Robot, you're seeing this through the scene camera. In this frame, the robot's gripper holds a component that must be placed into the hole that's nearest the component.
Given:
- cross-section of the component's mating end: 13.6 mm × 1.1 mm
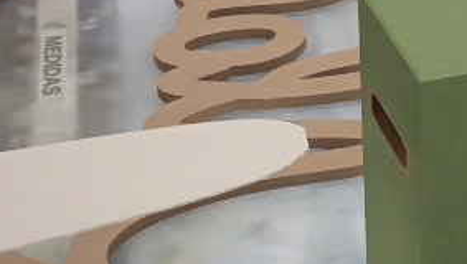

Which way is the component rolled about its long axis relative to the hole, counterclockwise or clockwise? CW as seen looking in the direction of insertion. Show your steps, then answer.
Across its leading end, its midline runs from [302, 122] to [310, 154]
Matched to the hole, that would run from [303, 126] to [310, 150]
So it's rolled about 13° clockwise
Answer: clockwise

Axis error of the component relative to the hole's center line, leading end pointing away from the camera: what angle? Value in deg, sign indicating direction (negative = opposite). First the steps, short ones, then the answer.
If it were straight, the component would be seen about 79° from end-on
It's seen about 88° from end-on
Its back end leans 88 - 79 = 9° away from the camera, so its leading end points towards the camera
Answer: -9

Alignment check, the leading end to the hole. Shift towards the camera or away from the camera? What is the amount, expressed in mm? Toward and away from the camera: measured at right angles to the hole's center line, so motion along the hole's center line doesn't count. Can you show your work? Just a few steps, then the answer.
Leading end at [306, 138], hole at [388, 130]
Gap along the axis ≈ 15.1 mm
Pushed straight in, it lands at [404, 119]
Its miss has a component of 17.6 px towards the camera
Scale that way ≈ 1.65 px/mm
Offset = 17.6 / 1.65 = 10.7 mm
Answer: away, 10.7 mm
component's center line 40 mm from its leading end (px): [22, 197]
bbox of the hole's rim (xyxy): [371, 93, 406, 169]
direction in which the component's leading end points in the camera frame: [0.95, -0.20, 0.25]
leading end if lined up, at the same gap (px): [295, 148]
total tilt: 9 degrees
